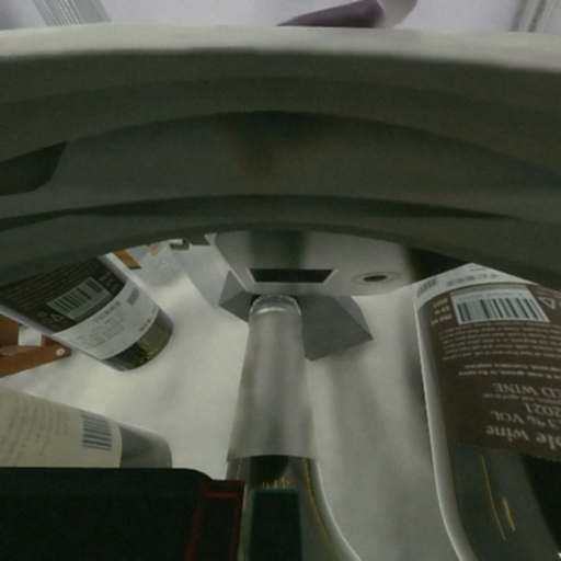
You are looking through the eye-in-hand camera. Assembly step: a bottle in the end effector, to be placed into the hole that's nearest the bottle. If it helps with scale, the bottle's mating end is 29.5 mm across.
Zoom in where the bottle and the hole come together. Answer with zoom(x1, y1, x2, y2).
zoom(160, 280, 400, 520)
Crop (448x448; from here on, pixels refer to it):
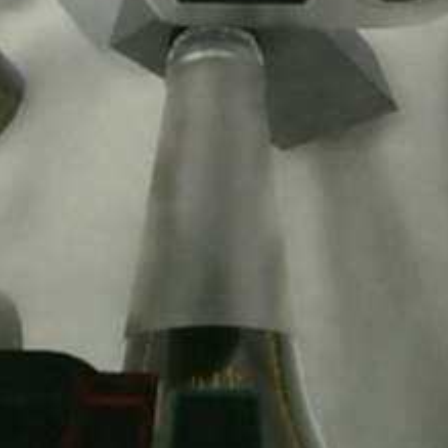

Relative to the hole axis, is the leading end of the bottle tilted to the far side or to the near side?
Far side

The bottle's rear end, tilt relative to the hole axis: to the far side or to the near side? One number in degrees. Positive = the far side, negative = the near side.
-5

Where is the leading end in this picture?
(215, 52)

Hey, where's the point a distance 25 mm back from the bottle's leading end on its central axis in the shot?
(214, 121)

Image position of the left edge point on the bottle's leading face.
(173, 52)

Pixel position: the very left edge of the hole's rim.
(167, 45)

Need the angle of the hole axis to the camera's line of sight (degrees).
50

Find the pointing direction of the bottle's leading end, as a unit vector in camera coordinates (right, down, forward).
[-0.01, -0.61, 0.79]

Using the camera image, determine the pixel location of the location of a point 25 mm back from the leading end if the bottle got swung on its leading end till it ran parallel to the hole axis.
(215, 125)

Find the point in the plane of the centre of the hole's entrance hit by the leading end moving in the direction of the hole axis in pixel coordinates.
(215, 45)
